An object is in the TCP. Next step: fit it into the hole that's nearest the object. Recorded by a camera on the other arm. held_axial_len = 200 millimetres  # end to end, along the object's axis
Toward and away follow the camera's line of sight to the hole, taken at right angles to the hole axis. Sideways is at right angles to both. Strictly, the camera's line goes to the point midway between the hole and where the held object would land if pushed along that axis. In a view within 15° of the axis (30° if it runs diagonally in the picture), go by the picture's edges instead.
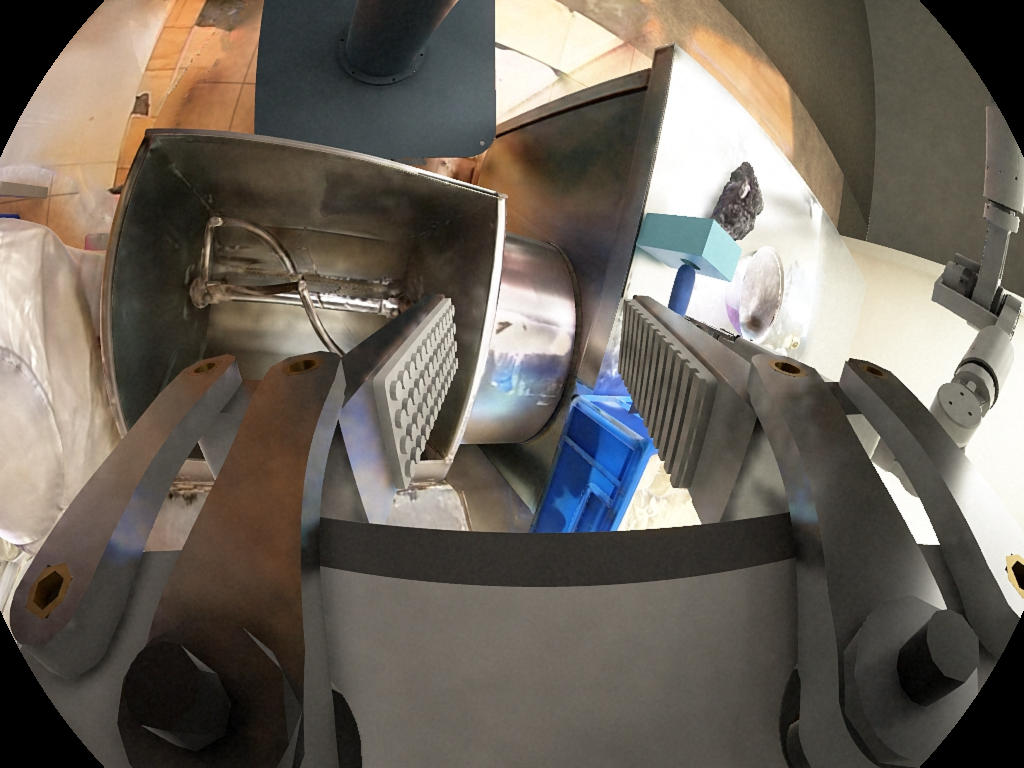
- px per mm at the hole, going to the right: 0.8
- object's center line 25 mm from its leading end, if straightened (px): [682, 283]
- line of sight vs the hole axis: 77°
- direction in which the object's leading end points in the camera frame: [0.23, -0.93, -0.29]
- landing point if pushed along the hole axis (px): [689, 264]

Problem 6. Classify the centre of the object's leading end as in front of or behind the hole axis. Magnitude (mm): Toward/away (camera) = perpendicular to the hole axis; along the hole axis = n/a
Unclear from this view: somewhere between 17 mm in front and 7 mm behind. A closer look or another angle would help.
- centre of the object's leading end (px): [689, 265]
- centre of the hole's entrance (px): [690, 264]

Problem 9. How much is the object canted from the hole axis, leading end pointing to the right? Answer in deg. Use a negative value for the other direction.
-5

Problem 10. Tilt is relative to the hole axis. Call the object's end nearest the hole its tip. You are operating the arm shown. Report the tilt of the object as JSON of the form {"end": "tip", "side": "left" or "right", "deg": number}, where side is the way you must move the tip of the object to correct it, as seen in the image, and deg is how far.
{"end": "tip", "side": "right", "deg": 5}

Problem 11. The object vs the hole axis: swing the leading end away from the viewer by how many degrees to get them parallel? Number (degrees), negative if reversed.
6

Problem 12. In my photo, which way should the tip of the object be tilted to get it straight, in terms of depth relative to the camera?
Away from the camera
